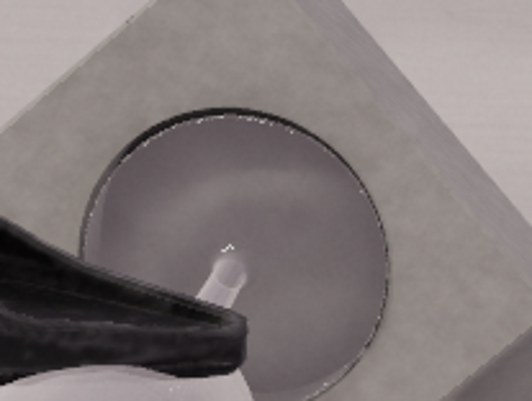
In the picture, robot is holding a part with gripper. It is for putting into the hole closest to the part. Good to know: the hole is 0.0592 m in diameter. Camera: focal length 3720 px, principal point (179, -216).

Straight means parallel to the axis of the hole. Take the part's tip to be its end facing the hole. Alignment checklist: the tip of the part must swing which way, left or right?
right
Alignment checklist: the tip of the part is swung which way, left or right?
left
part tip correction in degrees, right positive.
4
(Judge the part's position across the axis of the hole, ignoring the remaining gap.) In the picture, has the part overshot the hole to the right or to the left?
It has overshot to the right.
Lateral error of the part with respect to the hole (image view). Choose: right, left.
Right
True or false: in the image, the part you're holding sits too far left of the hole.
False
